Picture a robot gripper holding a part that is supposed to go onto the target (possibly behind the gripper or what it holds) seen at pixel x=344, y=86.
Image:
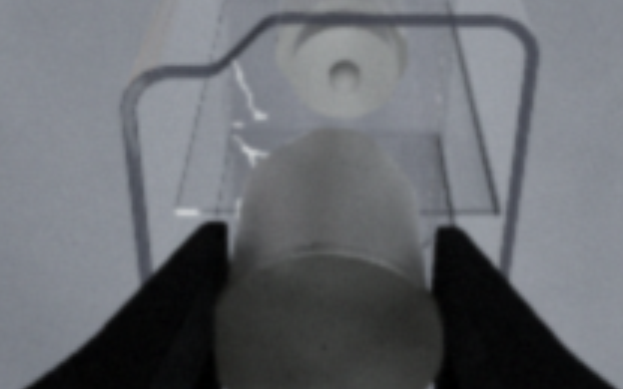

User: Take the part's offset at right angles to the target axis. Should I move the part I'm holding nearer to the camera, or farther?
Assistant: I should move it farther.
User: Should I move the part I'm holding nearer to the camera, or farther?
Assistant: I should move it farther.
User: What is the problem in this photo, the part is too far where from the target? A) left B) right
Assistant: A
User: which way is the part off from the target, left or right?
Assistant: left
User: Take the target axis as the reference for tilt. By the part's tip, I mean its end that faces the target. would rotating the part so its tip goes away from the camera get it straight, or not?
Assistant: no
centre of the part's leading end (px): (329, 201)
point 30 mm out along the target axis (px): (345, 205)
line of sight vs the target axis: 34°
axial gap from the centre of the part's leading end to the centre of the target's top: 33 mm
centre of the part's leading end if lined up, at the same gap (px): (346, 220)
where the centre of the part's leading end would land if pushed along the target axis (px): (330, 70)
